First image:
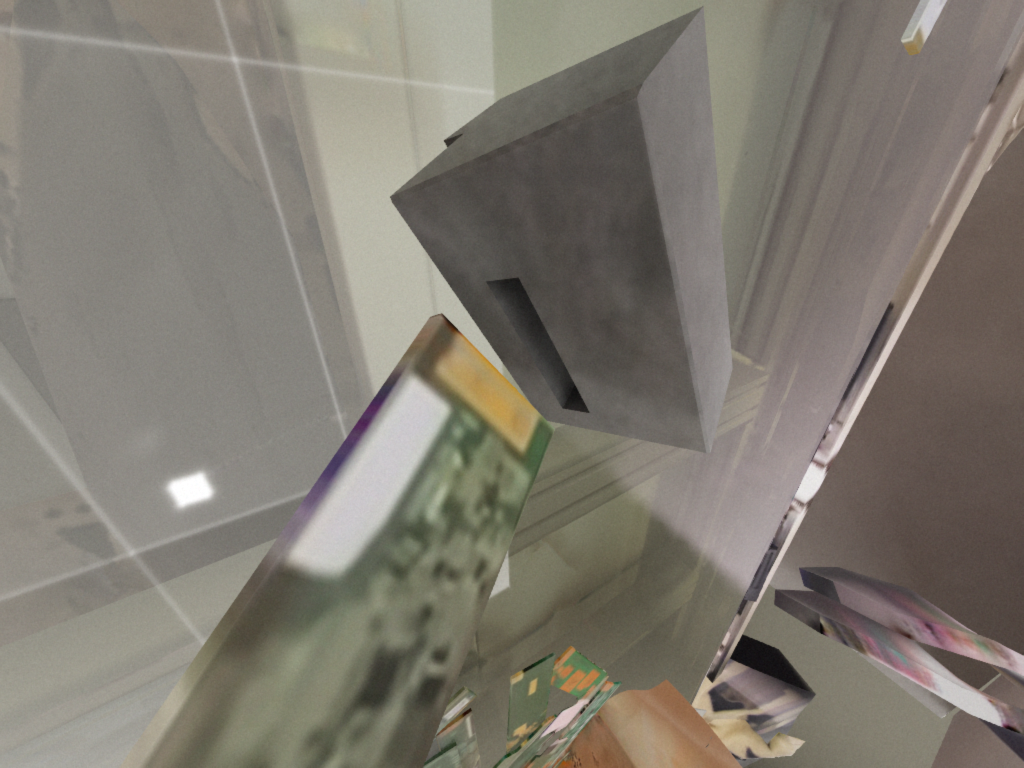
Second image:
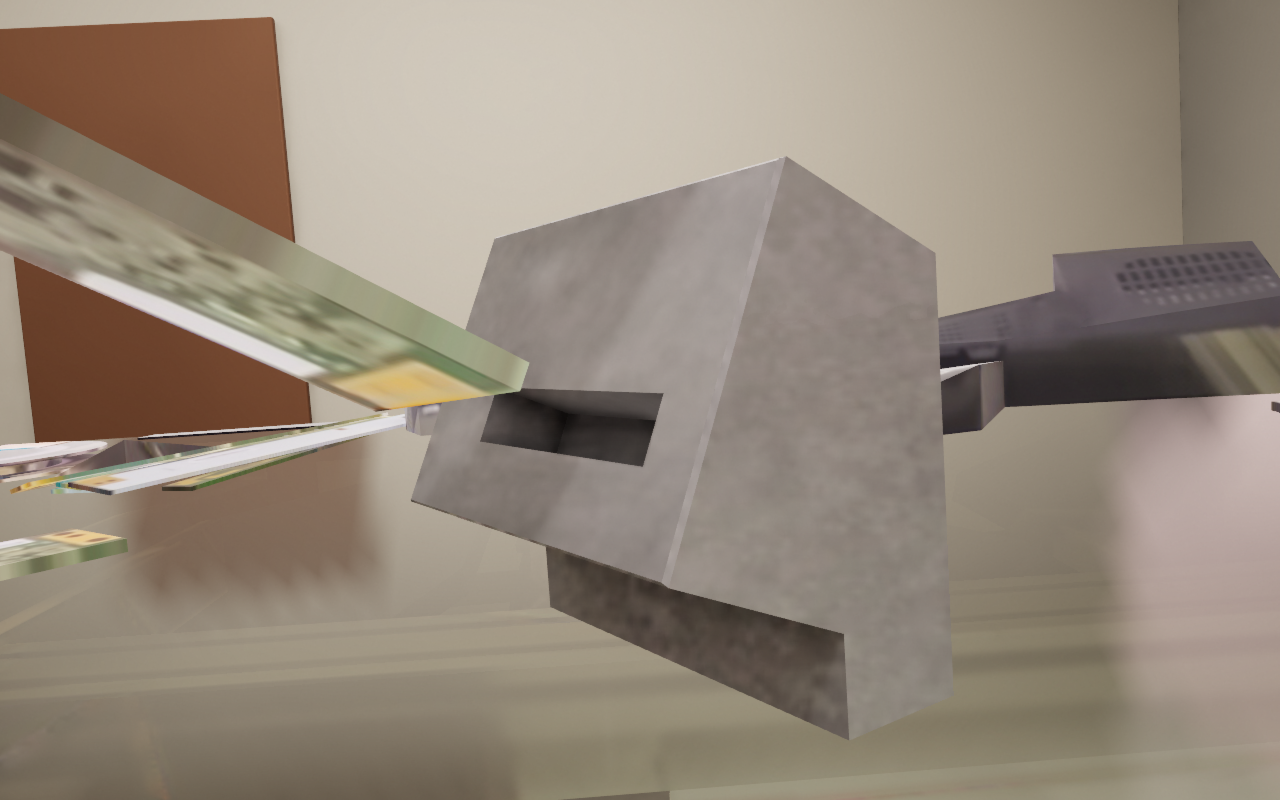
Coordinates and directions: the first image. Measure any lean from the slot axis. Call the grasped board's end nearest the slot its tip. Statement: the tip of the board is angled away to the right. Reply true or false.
false
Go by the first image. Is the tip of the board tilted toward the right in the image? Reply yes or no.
no
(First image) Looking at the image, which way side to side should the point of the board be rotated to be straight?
Right
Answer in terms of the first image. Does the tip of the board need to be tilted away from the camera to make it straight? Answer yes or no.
no
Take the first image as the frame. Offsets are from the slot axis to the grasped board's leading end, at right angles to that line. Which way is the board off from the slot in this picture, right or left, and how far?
Left, 5.8 mm
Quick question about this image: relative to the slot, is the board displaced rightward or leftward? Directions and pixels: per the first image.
It's displaced leftward.
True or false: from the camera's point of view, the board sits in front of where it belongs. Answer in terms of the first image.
True
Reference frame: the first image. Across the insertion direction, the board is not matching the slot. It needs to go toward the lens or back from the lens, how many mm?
Back from the lens, 5.0 mm.
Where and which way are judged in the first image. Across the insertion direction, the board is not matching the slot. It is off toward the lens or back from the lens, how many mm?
Toward the lens, 5.0 mm.
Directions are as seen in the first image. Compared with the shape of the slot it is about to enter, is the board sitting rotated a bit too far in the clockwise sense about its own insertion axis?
No
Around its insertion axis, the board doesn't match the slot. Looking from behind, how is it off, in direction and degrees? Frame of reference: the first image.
Counter-clockwise by 7°
